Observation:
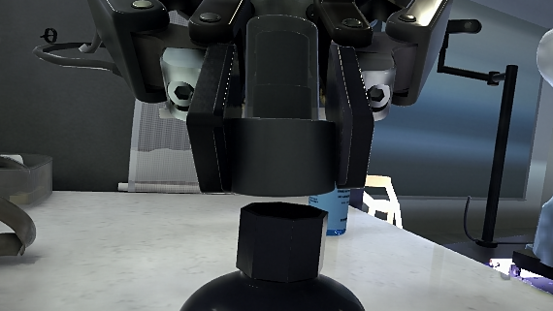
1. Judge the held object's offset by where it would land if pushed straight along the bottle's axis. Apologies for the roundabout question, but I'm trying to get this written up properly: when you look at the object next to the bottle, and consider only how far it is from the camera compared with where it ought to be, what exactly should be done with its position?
Move it closer to the camera
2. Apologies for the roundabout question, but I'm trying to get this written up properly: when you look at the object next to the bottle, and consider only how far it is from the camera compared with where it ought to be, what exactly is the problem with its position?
It's too far from the camera
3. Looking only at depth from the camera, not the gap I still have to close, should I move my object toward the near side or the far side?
Toward the near side.
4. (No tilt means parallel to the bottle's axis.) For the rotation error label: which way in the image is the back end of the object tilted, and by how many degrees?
Left, 5°
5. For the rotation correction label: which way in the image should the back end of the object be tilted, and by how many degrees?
Right, 5°
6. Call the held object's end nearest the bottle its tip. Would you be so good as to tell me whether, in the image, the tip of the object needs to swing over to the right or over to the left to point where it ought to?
It needs to swing 5° over to the left.
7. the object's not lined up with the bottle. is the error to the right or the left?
to the left
